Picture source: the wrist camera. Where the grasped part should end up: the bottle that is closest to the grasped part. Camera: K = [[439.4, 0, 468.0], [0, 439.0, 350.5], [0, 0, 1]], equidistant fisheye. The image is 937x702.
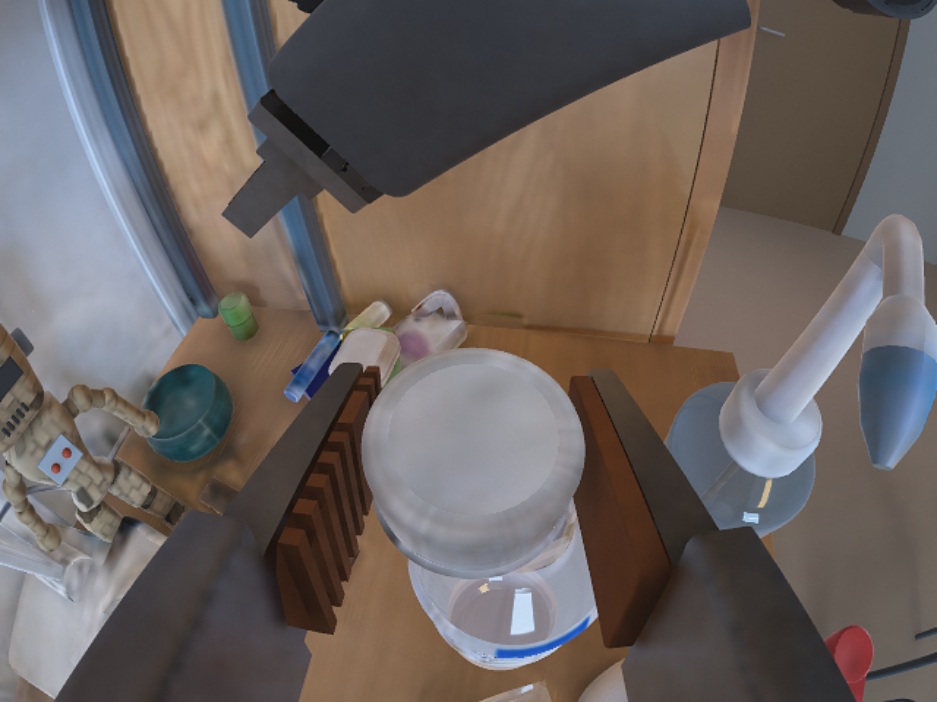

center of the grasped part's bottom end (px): x=471, y=482
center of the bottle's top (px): x=524, y=502
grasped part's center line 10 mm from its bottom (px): x=472, y=456
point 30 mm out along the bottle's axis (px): x=537, y=421
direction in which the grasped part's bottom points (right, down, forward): [-0.01, 0.61, 0.79]
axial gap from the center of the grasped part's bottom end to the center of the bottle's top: 21.6 mm
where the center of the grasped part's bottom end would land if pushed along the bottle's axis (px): x=475, y=528
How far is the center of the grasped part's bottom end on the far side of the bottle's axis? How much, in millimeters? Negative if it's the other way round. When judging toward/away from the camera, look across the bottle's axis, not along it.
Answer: -6.4
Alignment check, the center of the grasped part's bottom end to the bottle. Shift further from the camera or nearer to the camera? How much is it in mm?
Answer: 6.4 mm further
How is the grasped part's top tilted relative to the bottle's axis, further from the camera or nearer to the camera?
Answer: nearer
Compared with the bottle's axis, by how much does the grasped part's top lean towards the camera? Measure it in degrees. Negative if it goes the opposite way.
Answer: 4
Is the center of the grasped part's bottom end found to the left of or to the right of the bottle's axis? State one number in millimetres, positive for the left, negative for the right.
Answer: 9.3
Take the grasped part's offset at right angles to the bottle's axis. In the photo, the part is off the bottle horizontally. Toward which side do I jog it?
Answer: The right side
